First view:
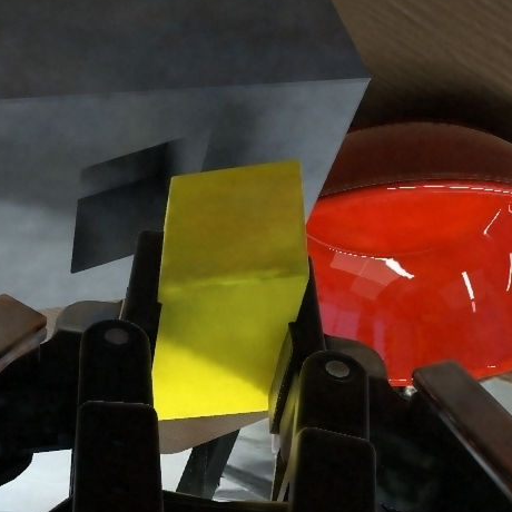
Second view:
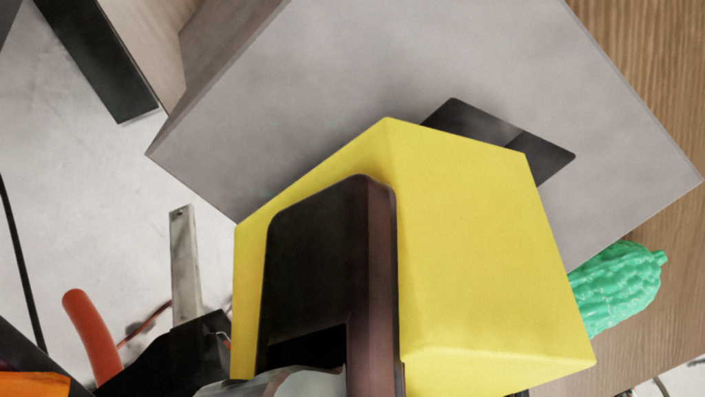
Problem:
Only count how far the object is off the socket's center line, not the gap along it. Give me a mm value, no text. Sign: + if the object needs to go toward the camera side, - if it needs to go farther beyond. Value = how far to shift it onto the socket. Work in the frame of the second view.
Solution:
-11.3

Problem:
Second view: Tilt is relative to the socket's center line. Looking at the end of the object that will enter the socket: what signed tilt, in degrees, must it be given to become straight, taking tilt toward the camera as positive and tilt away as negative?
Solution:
-24°

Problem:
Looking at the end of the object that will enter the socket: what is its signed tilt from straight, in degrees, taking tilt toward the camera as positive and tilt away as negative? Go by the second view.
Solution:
24°

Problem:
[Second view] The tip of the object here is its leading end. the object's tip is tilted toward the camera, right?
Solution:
yes

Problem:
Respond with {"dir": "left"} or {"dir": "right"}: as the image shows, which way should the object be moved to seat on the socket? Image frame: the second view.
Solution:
{"dir": "right"}
